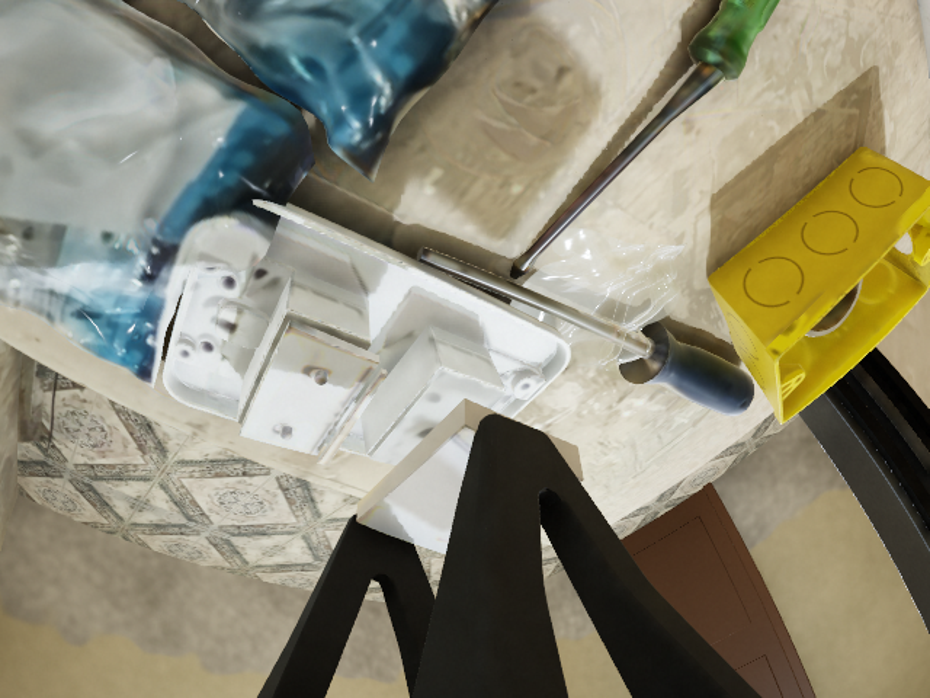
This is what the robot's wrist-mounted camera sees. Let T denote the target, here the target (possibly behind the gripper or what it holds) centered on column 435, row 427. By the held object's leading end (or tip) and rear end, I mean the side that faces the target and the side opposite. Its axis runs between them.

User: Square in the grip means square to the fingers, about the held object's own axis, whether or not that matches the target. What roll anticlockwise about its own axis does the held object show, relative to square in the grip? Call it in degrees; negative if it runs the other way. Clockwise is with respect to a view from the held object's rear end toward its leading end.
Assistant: +6
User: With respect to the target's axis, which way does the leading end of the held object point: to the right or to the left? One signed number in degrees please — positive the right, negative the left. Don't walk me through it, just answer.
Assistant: +12
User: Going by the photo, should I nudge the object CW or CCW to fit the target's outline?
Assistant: Nudge it 3° CW.
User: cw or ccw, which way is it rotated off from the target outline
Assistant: ccw
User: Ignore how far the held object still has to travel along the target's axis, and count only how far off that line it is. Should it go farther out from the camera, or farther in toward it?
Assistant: Farther out from the camera, 26.5 mm.
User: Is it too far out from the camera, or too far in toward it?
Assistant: Too far in toward the camera, 26.5 mm.
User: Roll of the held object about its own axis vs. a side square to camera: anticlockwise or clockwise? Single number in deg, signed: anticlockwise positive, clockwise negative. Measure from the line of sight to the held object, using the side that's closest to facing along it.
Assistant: -31
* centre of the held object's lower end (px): (458, 479)
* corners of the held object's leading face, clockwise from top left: (460, 396), (580, 445), (456, 531), (358, 502)
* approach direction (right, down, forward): [-0.21, -0.66, 0.72]
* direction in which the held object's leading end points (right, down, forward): [0.00, -0.67, 0.74]
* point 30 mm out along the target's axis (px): (453, 513)
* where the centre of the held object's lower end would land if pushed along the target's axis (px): (431, 365)
